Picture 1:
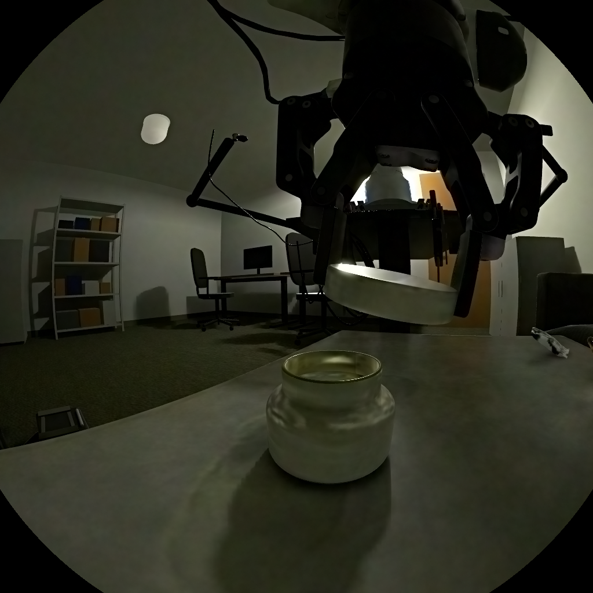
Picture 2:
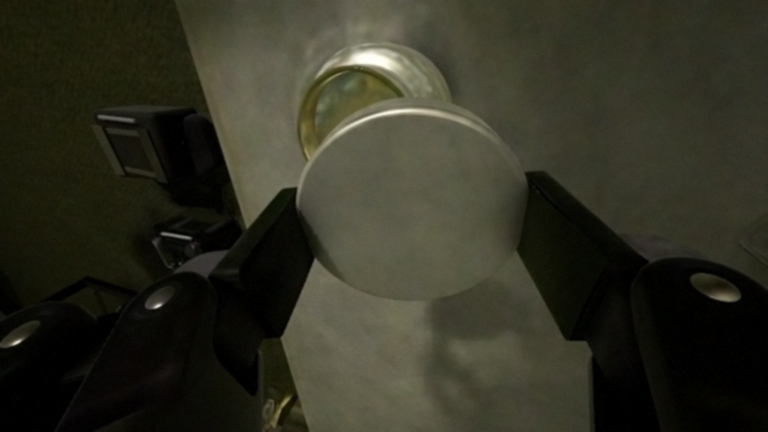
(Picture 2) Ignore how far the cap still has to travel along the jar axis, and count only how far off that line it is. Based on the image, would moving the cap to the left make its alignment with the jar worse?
No

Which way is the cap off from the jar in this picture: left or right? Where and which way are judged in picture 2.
right

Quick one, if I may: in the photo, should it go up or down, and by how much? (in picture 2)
Up, 9.5 mm

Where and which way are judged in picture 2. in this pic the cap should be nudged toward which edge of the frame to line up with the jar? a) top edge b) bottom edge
a

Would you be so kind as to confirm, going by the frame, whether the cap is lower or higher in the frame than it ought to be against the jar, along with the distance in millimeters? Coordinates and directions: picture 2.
Lower, 9.5 mm

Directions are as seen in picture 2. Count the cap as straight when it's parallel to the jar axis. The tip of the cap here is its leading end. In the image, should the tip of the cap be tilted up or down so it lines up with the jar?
down

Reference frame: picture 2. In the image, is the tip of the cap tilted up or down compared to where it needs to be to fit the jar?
up

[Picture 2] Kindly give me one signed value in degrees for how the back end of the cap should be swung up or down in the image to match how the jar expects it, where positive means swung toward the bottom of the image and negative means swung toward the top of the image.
-5°

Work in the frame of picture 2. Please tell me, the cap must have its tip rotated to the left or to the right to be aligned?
To the right.

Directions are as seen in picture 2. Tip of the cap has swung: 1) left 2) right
1

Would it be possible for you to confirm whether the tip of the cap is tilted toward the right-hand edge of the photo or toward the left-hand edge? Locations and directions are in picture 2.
It is tilted toward the left-hand edge.
